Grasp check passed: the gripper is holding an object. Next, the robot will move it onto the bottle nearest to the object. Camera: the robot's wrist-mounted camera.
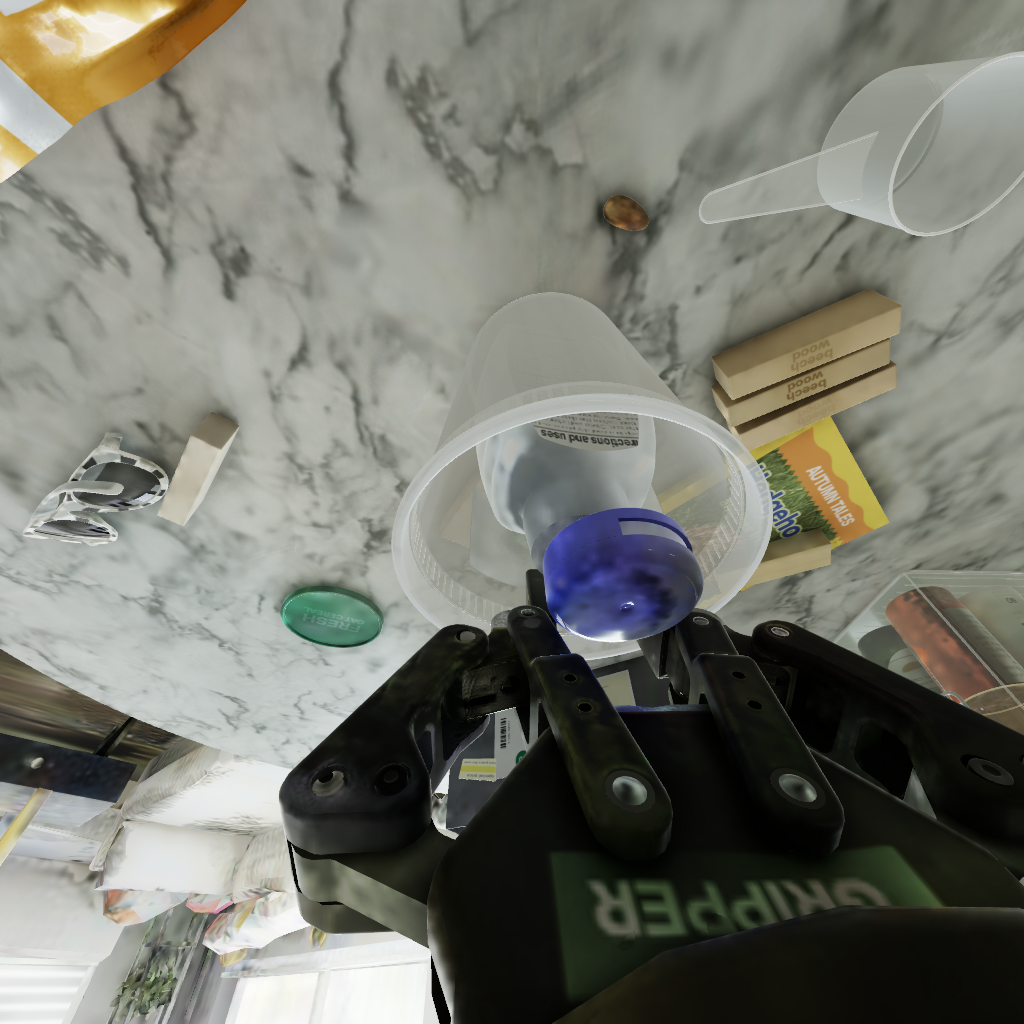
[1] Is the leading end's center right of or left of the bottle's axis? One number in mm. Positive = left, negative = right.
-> -8.5
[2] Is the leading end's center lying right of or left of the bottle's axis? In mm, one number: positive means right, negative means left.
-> +8.5
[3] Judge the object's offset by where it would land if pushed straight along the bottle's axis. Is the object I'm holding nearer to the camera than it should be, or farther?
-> It's nearer than it should be.
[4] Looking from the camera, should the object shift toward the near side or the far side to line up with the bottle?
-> Far side
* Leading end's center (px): [614, 560]
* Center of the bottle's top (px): [582, 552]
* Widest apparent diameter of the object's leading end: 148 px
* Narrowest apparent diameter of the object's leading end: 93 px
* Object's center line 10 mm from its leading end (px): [622, 589]
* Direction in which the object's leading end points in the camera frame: [-0.03, -0.68, 0.73]
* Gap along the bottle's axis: 7.7 mm
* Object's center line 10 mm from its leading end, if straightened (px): [621, 588]
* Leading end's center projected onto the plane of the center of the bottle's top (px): [609, 540]
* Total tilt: 1°
